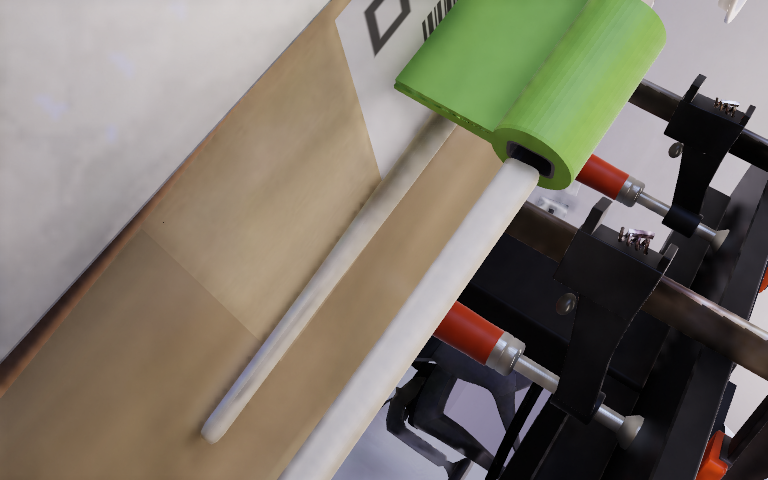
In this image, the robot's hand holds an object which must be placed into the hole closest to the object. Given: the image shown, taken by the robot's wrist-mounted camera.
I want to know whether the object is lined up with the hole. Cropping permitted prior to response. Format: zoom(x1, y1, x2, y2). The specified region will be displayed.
zoom(370, 120, 600, 350)
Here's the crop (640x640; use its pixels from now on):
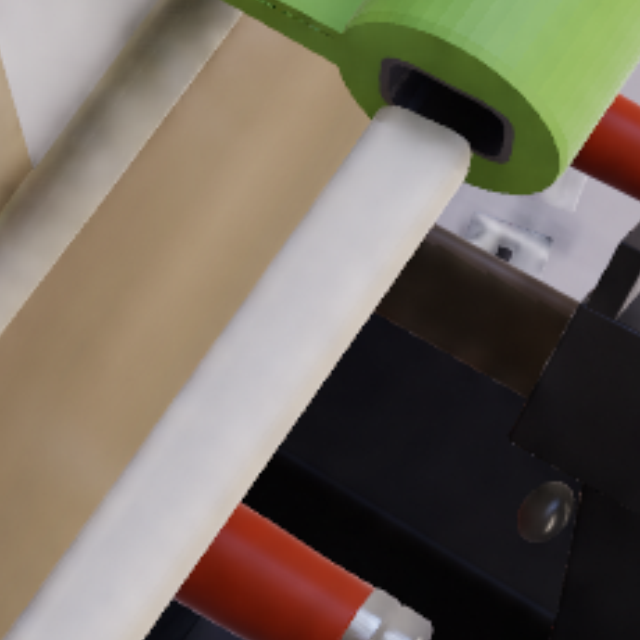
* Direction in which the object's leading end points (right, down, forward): [0.54, -0.70, 0.46]
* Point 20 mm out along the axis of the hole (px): (235, 409)
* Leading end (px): (425, 138)
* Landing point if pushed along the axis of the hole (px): (444, 111)
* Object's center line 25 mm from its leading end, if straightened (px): (157, 518)
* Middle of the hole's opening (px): (445, 110)
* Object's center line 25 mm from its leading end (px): (181, 490)

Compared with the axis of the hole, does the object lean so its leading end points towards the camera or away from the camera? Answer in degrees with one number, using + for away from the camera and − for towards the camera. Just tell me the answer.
+12

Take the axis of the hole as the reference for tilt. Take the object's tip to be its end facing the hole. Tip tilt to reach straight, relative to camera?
12° toward the camera.
